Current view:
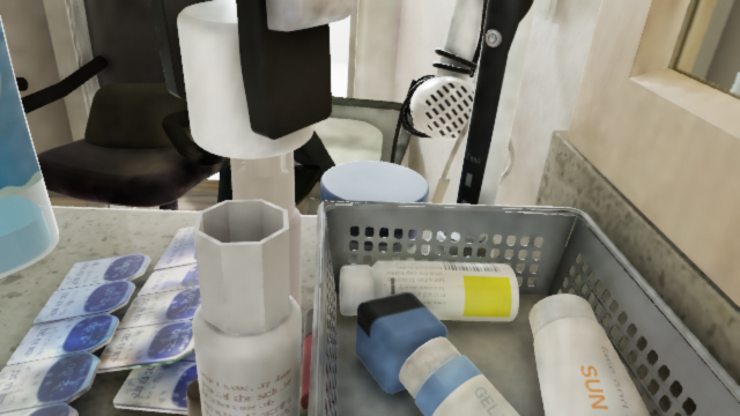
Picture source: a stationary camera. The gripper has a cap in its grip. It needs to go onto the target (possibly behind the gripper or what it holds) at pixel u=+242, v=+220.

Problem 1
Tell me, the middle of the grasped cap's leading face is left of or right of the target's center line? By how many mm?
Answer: Right, 5 mm

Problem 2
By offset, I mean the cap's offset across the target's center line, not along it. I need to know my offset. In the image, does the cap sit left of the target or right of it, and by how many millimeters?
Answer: Right of it, 5 mm

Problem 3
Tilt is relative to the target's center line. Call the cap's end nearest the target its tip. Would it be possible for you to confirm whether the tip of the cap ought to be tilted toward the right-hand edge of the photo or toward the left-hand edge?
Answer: It ought to be tilted toward the left-hand edge.

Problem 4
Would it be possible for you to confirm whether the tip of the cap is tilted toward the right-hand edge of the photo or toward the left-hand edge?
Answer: It is tilted toward the right-hand edge.

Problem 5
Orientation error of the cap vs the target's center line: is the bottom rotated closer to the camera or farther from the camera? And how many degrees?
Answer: Farther, 3°

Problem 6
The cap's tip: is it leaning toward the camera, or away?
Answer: away

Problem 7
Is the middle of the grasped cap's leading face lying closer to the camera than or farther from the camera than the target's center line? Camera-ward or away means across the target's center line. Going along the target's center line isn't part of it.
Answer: Farther

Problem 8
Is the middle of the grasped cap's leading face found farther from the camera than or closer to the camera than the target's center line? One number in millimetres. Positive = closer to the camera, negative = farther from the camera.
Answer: -6

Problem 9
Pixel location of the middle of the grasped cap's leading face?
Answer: (254, 134)

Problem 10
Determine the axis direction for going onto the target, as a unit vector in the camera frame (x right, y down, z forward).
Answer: [-0.06, 0.88, 0.47]

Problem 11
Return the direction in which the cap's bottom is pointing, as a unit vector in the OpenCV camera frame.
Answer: [-0.04, 0.84, 0.53]

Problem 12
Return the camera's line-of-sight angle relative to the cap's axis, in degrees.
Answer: 66°

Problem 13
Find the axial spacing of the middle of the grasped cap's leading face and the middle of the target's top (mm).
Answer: 25 mm

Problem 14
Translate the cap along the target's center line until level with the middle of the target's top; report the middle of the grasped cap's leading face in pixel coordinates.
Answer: (257, 209)

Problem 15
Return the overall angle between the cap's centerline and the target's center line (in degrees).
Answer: 4°
